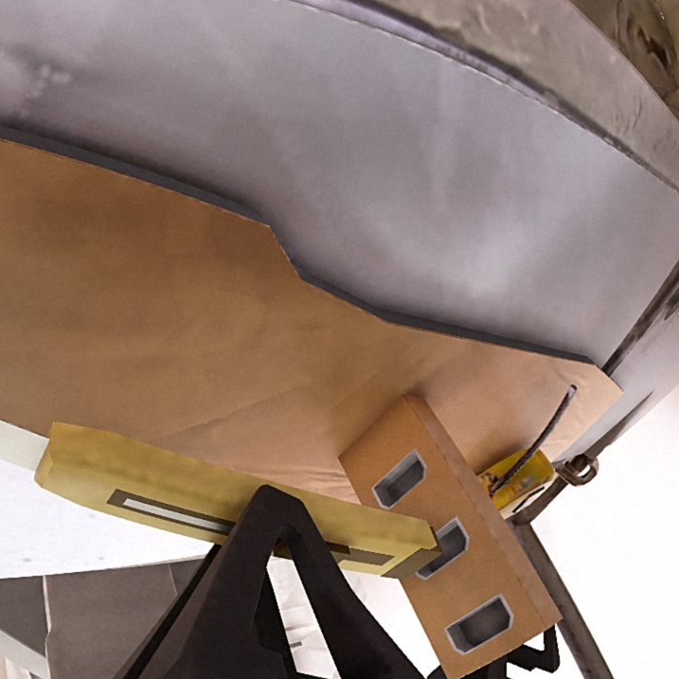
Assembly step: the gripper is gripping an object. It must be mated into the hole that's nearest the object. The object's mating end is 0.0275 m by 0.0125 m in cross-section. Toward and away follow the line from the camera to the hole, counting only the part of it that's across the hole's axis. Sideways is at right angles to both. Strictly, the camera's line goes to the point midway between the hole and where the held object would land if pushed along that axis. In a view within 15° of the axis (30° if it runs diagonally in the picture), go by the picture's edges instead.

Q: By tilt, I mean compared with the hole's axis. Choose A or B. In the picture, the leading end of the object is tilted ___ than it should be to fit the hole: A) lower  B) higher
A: A
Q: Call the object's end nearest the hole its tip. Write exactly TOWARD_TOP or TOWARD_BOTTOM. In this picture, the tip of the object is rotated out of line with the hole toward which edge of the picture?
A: TOWARD_BOTTOM
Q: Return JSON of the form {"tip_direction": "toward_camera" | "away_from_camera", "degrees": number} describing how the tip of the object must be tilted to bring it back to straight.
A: {"tip_direction": "away_from_camera", "degrees": 4}
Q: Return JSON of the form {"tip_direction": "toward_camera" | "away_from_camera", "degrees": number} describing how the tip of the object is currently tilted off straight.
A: {"tip_direction": "toward_camera", "degrees": 4}
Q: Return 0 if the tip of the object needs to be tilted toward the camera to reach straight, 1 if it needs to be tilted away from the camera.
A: 1
